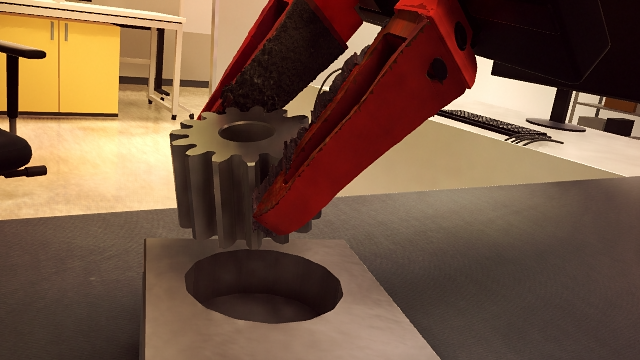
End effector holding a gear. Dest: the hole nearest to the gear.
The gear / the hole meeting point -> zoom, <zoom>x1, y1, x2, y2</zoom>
<zoom>80, 60, 380, 360</zoom>
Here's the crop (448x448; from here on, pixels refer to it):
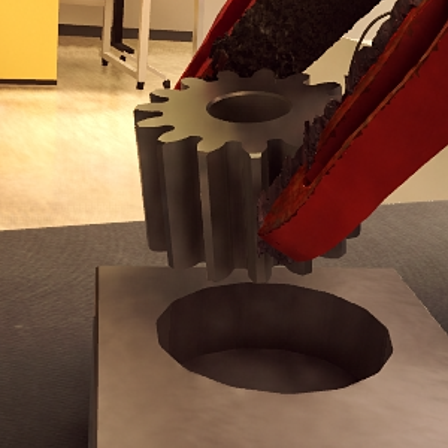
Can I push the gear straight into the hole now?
No. Tilt the gear's upper end 7° right and 10° farther from the camera, pivoting on its bottom. Move the gear 6.2 mm right and 17.5 mm closer to the camera. Then push it straight in.
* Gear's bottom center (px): (254, 225)
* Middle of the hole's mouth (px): (276, 330)
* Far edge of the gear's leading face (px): (259, 177)
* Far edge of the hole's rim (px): (279, 283)
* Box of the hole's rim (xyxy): [156, 282, 392, 394]
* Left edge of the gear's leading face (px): (147, 225)
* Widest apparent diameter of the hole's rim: 236 px
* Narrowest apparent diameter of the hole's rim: 109 px
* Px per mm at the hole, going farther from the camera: 2.5
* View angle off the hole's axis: 63°
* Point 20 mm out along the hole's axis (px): (287, 228)
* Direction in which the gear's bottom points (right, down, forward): [-0.02, 0.89, 0.45]
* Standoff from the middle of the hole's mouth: 13.8 mm
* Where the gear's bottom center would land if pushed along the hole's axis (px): (248, 288)
